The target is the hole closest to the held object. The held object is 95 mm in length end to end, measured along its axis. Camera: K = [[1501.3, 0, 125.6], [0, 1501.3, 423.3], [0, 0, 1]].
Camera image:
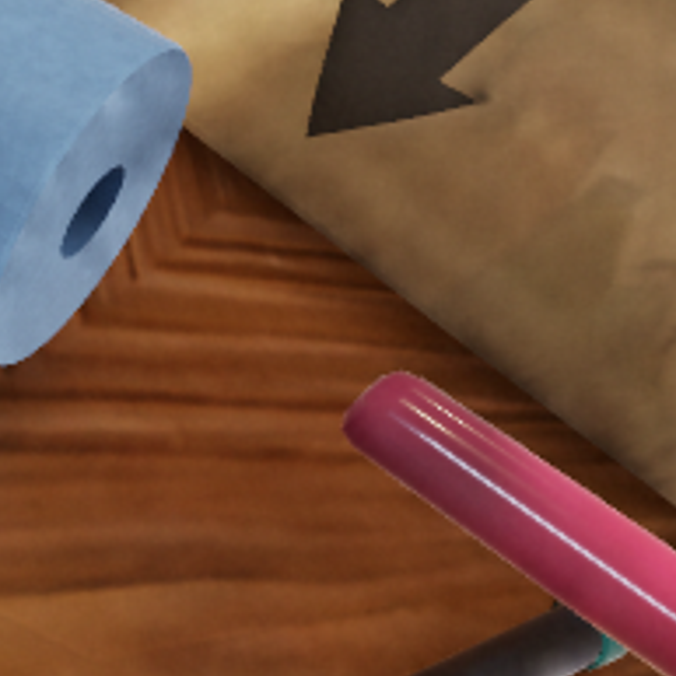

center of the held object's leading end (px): (356, 395)
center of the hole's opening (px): (93, 212)
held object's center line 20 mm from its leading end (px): (535, 522)
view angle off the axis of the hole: 74°
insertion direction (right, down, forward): [-0.83, -0.53, 0.18]
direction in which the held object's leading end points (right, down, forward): [-0.80, -0.59, 0.12]
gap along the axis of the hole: 30.5 mm
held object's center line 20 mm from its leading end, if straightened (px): (545, 511)
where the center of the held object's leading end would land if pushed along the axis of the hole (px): (87, 229)
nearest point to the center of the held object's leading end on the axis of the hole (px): (365, 379)

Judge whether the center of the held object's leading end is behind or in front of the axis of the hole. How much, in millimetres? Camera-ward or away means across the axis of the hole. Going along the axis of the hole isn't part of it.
1.6 mm behind
